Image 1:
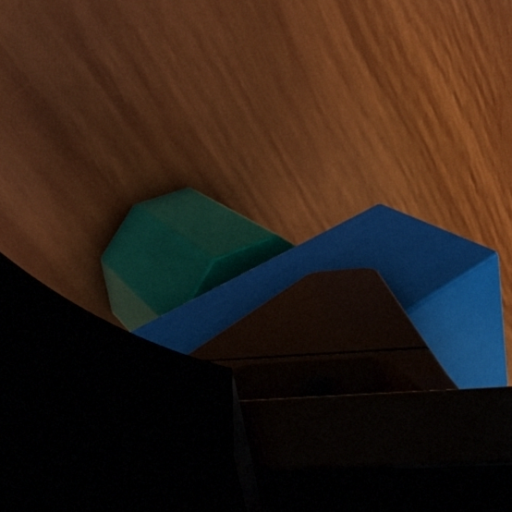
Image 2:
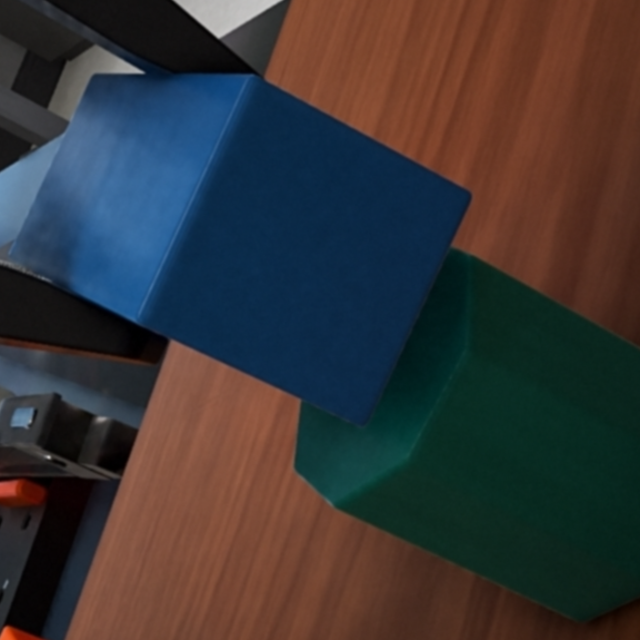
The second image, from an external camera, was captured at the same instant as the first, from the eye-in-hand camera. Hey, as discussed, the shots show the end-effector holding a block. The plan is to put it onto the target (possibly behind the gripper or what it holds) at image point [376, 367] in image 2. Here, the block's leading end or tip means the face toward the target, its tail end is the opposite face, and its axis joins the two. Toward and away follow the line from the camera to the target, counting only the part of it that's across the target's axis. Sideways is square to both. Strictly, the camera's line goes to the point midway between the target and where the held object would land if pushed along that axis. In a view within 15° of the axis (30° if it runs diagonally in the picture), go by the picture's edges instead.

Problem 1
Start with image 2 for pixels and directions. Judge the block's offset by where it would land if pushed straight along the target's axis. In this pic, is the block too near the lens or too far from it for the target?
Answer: Too far
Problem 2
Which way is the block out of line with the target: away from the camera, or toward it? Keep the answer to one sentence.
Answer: It is out of line away from the camera.
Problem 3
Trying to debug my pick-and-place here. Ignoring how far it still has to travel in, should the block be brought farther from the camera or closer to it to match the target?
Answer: Closer
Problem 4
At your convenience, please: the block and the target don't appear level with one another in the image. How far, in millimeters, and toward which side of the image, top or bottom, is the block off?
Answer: Toward the top, 6.1 mm
